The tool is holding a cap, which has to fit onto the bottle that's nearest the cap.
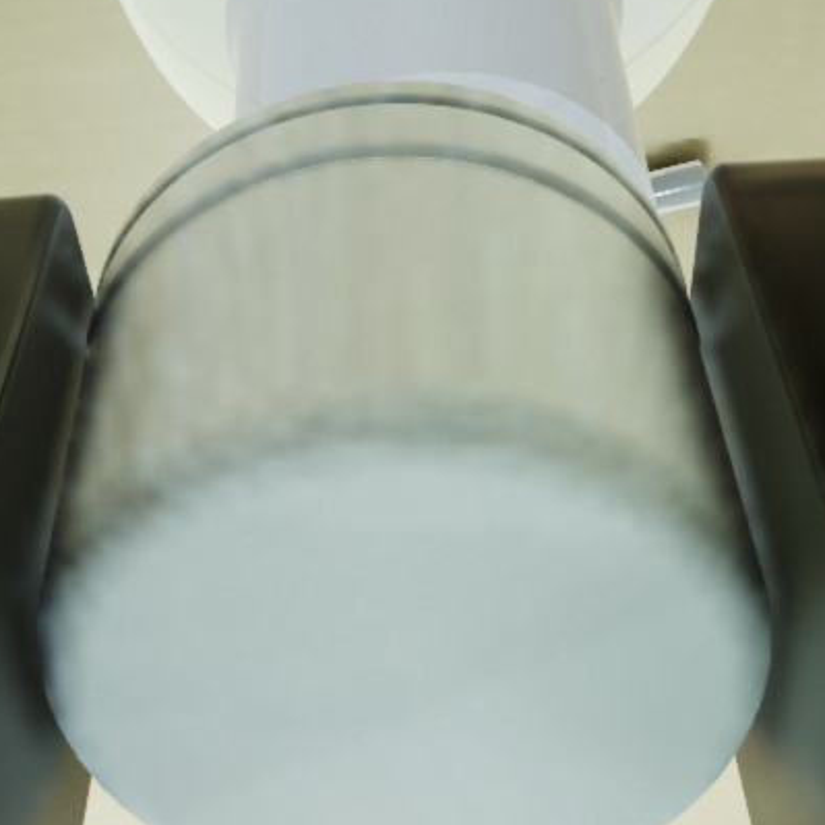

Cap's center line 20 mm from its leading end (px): x=389, y=626
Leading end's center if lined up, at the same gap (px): x=450, y=345
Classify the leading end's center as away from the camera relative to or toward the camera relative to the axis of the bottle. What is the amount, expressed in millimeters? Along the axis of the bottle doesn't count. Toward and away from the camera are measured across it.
Toward, 0.4 mm
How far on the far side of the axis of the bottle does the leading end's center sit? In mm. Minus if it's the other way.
-0.4
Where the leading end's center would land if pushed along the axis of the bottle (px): x=386, y=249
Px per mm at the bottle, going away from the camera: 12.8
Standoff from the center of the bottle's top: 7.5 mm
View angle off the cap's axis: 36°
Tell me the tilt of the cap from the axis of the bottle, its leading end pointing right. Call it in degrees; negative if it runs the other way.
0
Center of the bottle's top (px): x=444, y=252
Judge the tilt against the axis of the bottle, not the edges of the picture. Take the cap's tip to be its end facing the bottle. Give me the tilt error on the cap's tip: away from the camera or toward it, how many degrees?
Away from the camera, 10°
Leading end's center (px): x=388, y=342
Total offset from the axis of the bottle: 3.4 mm
